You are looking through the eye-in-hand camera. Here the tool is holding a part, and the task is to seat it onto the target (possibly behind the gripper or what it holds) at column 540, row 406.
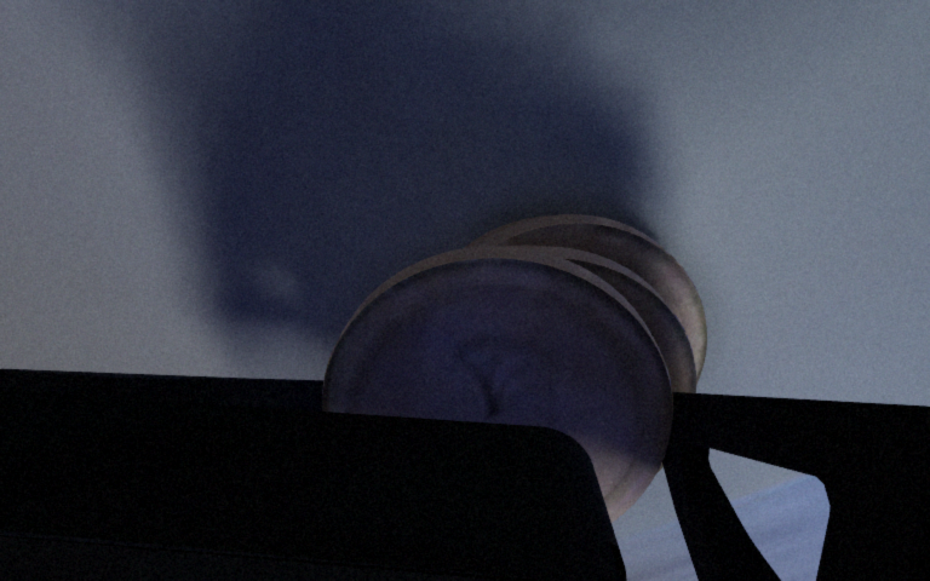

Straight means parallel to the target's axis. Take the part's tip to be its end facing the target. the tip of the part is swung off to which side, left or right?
right
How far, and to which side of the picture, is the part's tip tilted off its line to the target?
5° to the right
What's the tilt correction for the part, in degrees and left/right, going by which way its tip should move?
5° left
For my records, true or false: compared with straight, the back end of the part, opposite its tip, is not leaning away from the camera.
True
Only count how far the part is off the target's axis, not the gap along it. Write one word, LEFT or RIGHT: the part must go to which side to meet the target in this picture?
RIGHT
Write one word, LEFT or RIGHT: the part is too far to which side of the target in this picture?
LEFT
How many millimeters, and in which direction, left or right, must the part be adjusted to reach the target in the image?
11 mm, right
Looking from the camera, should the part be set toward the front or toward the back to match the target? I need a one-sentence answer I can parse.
It should be set toward the back.
